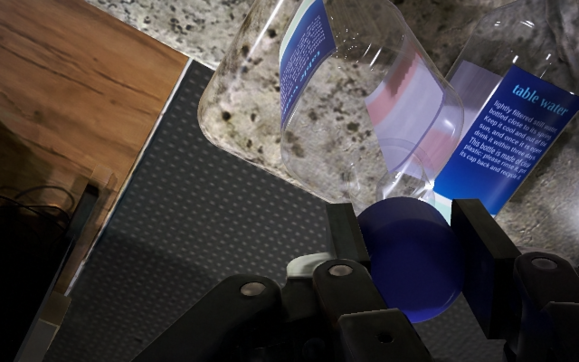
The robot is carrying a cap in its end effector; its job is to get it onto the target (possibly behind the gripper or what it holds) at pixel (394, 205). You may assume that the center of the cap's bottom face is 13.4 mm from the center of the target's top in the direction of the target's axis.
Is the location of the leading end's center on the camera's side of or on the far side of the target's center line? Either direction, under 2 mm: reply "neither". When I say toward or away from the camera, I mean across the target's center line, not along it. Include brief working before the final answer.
Leading end at (398, 246), target at (394, 205)
Gap along the axis ≈ 13.4 mm
Pushed straight on, it lands at (390, 219)
Its miss has a component of 12.3 px away from the camera
Scale that way ≈ 2.61 px/mm
Offset = 12.3 / 2.61 = 4.7 mm
So: Far side
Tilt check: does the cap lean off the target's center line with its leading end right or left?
Left
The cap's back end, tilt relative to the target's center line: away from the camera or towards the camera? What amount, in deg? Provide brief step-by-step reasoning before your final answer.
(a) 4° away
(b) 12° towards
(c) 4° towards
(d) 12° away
Leading end at (398, 246)
20 mm back along its center line: (412, 279)
If it were straight, that would be at (412, 293)
The difference has a component of 12.1 px towards the camera
At about 2.84 px/mm, that's 12.1 / 2.84 = 4.3 mm
Its back end leans asin(4.3 / 20) = 12° that way, so its leading end points away from the camera
So: b
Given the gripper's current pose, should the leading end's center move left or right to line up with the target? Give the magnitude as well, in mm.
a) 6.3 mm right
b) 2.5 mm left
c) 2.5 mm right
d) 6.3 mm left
c
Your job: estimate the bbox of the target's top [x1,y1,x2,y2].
[353, 170, 435, 238]
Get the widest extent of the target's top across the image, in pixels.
83 px
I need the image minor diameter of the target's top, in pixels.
67 px
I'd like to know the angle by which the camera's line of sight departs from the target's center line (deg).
36°
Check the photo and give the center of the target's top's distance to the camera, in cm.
18.1 cm
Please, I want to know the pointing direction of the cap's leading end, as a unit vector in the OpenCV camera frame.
[-0.02, -0.32, 0.95]
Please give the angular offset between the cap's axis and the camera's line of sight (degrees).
27°
